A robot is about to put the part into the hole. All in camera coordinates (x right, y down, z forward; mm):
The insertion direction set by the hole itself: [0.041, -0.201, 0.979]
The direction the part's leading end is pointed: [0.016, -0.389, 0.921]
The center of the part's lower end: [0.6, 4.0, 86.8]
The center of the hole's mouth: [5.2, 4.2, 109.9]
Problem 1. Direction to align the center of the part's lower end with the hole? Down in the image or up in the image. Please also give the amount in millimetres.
4.9 mm down
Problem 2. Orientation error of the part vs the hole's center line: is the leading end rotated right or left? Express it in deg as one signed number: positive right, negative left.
-1
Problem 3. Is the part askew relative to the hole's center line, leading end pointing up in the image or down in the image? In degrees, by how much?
11° up
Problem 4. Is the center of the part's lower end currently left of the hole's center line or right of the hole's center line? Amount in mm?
3.7 mm left
